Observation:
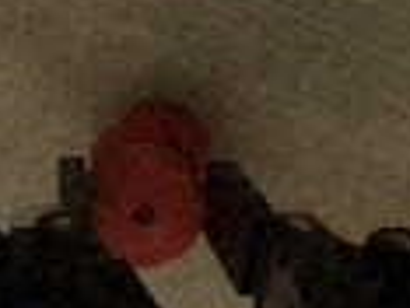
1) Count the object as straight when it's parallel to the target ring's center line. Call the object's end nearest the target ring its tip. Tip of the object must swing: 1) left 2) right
2
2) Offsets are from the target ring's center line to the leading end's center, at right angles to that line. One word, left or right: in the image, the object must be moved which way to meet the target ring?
left
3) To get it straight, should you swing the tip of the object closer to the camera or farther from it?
closer
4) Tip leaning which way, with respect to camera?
Away from the camera.
